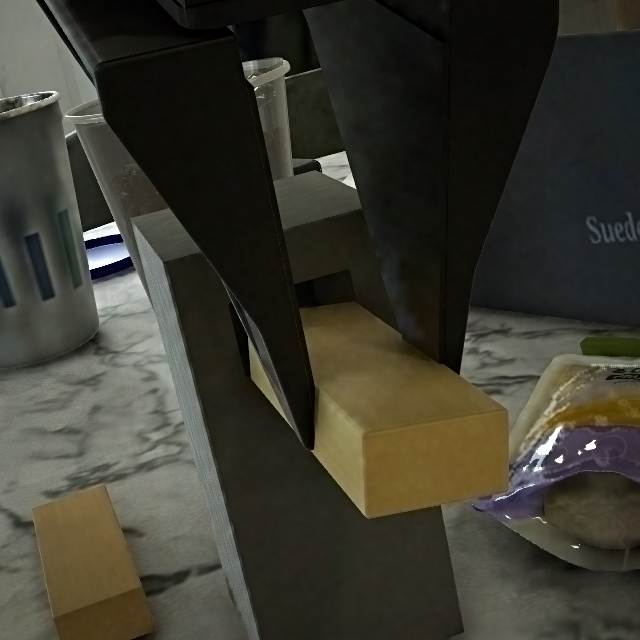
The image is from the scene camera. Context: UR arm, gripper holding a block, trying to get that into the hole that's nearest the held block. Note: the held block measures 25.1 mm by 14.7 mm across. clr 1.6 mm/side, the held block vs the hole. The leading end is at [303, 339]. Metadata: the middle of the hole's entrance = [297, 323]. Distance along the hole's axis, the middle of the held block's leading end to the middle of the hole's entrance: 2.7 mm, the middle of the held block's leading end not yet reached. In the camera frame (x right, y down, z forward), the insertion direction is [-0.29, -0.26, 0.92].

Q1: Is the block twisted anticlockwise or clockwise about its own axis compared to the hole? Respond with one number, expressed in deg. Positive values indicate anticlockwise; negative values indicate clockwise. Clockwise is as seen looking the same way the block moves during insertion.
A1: -9

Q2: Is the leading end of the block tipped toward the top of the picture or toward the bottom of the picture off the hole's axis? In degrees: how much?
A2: 0 deg

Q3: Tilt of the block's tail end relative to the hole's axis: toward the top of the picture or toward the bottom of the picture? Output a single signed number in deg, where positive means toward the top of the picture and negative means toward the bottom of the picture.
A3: 0

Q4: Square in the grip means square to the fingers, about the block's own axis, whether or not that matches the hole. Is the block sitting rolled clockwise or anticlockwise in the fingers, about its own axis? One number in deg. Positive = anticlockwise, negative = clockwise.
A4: -8

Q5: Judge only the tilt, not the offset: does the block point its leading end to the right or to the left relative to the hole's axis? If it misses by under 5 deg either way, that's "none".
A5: none

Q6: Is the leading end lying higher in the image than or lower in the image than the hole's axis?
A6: Lower

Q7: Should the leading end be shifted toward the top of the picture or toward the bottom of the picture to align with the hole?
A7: Up
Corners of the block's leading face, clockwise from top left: [245, 315], [355, 300], [358, 363], [250, 379]
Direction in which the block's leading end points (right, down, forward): [-0.30, -0.25, 0.92]
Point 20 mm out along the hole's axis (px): [323, 348]
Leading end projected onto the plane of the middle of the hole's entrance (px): [299, 336]
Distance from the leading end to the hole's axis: 3.1 mm
